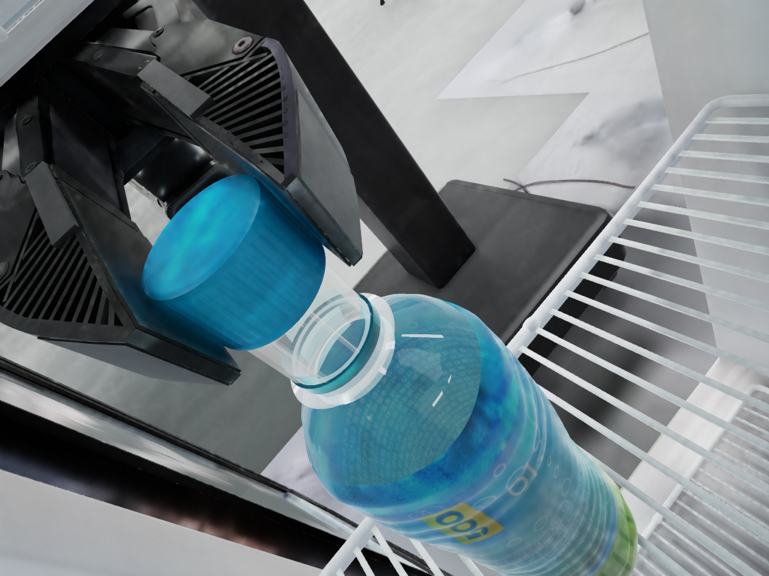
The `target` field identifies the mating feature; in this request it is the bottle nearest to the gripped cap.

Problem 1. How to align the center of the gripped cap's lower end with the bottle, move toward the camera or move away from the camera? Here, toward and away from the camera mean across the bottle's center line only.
toward
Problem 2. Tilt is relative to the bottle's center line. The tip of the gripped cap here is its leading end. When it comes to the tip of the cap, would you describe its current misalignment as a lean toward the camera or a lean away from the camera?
Away
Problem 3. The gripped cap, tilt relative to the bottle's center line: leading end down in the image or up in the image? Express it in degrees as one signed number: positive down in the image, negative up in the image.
0
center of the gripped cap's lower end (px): (267, 286)
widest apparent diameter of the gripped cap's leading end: 143 px
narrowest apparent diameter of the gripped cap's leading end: 83 px
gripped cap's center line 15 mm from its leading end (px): (218, 247)
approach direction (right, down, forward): [0.56, 0.58, 0.59]
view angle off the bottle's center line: 63°
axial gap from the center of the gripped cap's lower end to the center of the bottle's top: 2.8 mm
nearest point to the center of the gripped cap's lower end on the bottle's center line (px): (271, 292)
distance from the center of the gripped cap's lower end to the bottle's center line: 3.5 mm
